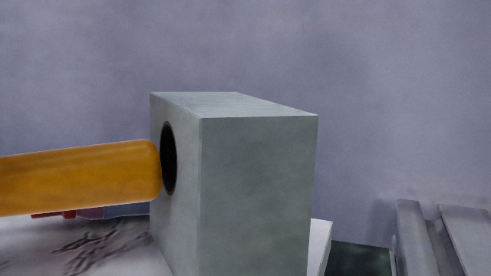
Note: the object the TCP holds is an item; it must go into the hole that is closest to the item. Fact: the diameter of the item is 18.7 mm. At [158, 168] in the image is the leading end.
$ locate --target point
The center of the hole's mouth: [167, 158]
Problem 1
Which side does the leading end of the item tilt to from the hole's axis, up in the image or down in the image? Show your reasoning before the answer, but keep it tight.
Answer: Leading end at [158, 168]
30 mm back along its center line: [50, 181]
If it were straight, that would be at [49, 175]
The difference has a component of 5.4 px down in the image
At about 3.62 px/mm, that's 5.4 / 3.62 = 1.5 mm
Its tail end leans asin(1.5 / 30) = 3° that way, so its leading end points up in the image
=> up

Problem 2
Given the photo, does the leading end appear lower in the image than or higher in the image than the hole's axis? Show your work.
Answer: Leading end at [158, 168], hole at [167, 158]
Gap along the axis ≈ 2.6 mm
Pushed straight in, it lands at [166, 167]
Its miss has a component of 9.6 px down in the image
Scale that way ≈ 3.31 px/mm
Offset = 9.6 / 3.31 = 2.9 mm
=> lower

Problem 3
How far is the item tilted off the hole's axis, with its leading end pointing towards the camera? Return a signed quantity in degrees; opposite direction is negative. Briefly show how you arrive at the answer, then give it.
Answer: If it were straight, the item would be seen about 78° from end-on
It's seen about 80° from end-on
Its tail end leans 80 - 78 = 2° away from the camera, so its leading end points towards the camera
=> 2
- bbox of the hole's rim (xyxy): [160, 124, 176, 191]
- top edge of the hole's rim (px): [165, 124]
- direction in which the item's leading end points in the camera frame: [0.93, -0.09, 0.36]
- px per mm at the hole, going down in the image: 3.3
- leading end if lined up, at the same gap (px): [159, 158]
